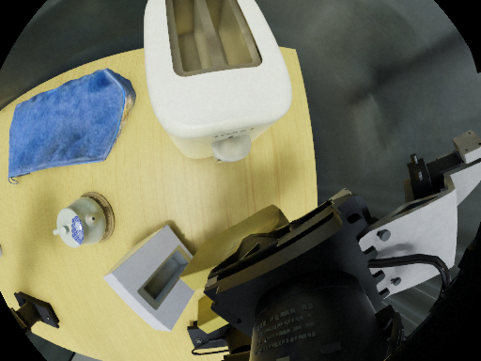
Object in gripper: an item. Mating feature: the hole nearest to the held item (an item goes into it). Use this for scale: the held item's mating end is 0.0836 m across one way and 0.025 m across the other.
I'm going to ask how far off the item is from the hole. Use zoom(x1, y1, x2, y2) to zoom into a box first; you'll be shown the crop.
zoom(70, 101, 330, 361)
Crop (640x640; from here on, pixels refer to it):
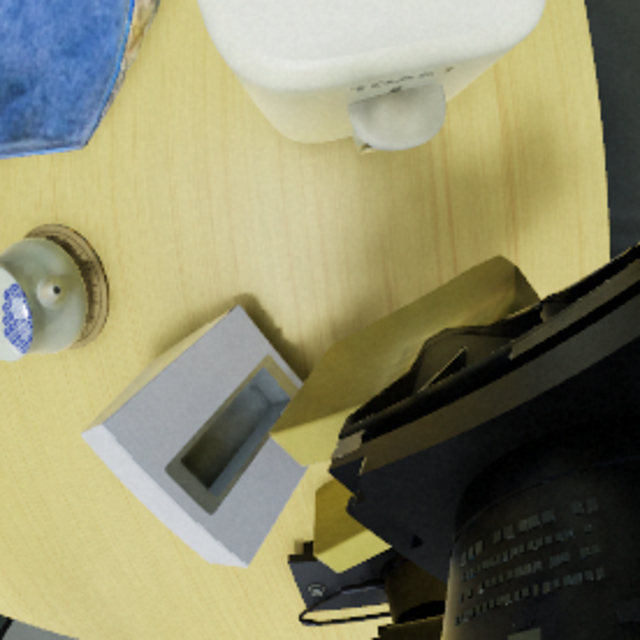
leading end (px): [315, 401]
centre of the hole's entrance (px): [241, 427]
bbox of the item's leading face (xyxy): [266, 346, 354, 465]
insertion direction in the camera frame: [-0.79, 0.50, 0.36]
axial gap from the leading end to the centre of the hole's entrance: 29.3 mm
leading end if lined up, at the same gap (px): [272, 417]
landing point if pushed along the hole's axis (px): [283, 412]
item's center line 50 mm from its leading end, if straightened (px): [381, 376]

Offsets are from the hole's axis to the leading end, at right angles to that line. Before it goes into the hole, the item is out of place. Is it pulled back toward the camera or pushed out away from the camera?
Pushed out

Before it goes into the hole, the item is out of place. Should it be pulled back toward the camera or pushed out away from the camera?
Pulled back

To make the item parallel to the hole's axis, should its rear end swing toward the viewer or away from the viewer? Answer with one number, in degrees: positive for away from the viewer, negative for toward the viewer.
3

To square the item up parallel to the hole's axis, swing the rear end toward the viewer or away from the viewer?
away

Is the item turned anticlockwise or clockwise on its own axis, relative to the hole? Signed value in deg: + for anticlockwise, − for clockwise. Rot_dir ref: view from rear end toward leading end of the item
1
